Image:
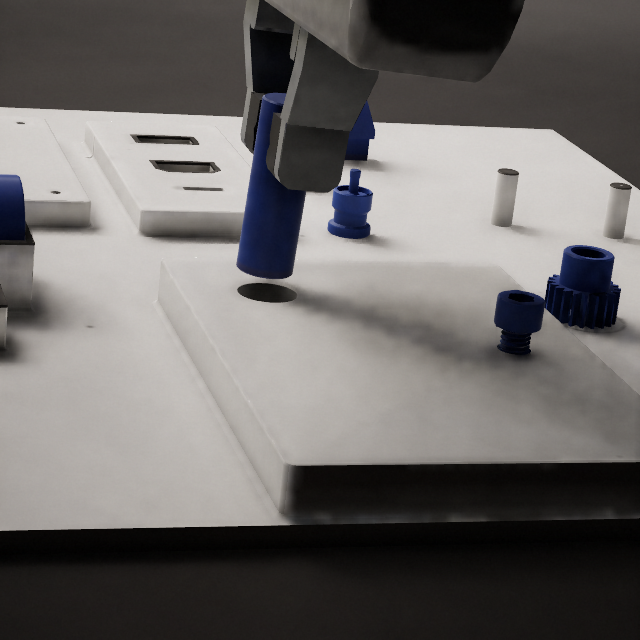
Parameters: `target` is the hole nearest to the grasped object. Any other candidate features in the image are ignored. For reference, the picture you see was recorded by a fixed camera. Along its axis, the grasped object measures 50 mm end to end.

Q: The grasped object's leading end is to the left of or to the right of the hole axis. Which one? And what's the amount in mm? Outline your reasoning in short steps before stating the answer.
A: Bottom at (264, 270), hole at (267, 292)
Gap along the axis ≈ 4.5 mm
Pushed straight in, it lands at (262, 285)
Its miss has a component of 5.5 px to the left
Scale that way ≈ 3.53 px/mm
Offset = 5.5 / 3.53 = 1.6 mm
So: Left, 1.6 mm
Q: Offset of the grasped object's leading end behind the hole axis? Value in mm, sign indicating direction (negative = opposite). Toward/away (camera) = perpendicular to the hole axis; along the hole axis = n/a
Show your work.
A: Bottom at (264, 270), hole at (267, 292)
Gap along the axis ≈ 4.5 mm
Pushed straight in, it lands at (262, 285)
Its miss has a component of 6.6 px away from the viewer
Scale that way ≈ 1.1 px/mm
Offset = 6.6 / 1.1 = 6.0 mm
So: +6.0
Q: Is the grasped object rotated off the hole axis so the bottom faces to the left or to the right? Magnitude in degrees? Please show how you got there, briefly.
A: Bottom at (264, 270)
20 mm back along its center line: (275, 203)
If it were straight, that would be at (271, 202)
The difference has a component of 4.1 px to the right
At about 3.56 px/mm, that's 4.1 / 3.56 = 1.2 mm
Its back end leans asin(1.2 / 20) = 3° that way, so its bottom points to the left
So: Left, 3 deg
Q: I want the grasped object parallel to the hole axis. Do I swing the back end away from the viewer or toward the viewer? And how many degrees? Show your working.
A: If it were straight, the grasped object would be seen about 72° from end-on
It's seen about 73° from end-on
Its back end leans 73 - 72 = 1° away from the viewer, so its bottom points toward the viewer
So: Toward, 1 deg
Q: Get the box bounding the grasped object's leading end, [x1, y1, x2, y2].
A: [235, 261, 292, 279]
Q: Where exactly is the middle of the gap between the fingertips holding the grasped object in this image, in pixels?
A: (285, 174)
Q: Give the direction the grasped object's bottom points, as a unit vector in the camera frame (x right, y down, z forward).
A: [-0.16, 0.94, 0.30]
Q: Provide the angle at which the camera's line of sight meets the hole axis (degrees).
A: 72 deg
